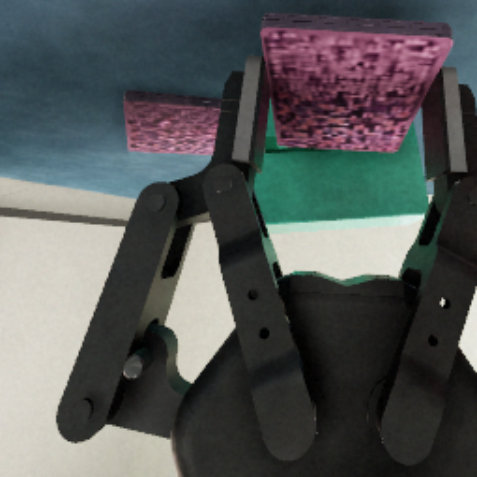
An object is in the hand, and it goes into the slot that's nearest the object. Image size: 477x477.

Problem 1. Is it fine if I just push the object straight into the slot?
No. Tilt the object's tail end 4° to the right and 4° toward the viewer, pivoting on its leading end. Turn it 7° anticlockwise, as seen from its tail end. Shift the object 7.5 mm to the left and 2.8 mm away from the viewer. Then slide it straight in.
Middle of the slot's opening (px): (322, 142)
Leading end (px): (337, 144)
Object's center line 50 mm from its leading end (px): (346, 92)
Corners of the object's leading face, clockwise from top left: (279, 135), (394, 141), (395, 152), (278, 146)
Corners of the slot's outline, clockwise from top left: (263, 136), (378, 132), (381, 148), (263, 153)
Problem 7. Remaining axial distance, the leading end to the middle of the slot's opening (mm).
Can't tell exactly from this far: about 2 to 23 mm. A closer look would settle it.
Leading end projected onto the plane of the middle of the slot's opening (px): (334, 151)
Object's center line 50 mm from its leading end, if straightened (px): (352, 103)
